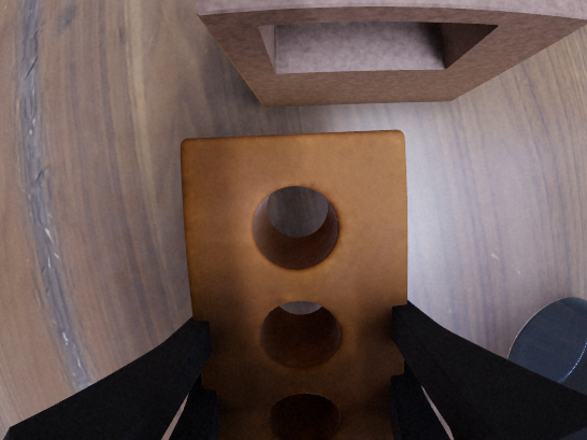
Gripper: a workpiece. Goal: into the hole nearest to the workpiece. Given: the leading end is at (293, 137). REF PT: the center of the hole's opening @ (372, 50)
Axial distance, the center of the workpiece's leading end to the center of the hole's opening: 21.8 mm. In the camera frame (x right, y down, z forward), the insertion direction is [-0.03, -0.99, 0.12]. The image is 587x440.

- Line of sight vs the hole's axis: 72°
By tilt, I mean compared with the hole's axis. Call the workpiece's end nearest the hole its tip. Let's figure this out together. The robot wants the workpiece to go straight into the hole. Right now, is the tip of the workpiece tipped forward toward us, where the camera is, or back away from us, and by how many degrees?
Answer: Forward toward us, 3 degrees.
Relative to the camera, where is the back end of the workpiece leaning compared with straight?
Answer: Away from the camera
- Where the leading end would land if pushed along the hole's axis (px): (290, 63)
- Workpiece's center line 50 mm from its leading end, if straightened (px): (299, 309)
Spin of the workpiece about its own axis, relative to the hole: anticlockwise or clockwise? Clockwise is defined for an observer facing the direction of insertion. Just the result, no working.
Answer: Clockwise
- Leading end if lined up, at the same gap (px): (378, 131)
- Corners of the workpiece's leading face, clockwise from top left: (179, 138), (405, 128), (374, 137), (215, 143)
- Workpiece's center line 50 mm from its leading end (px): (300, 306)
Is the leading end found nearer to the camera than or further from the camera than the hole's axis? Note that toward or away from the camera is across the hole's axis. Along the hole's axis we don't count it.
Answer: Further
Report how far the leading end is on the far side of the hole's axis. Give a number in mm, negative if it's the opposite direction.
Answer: 7.8
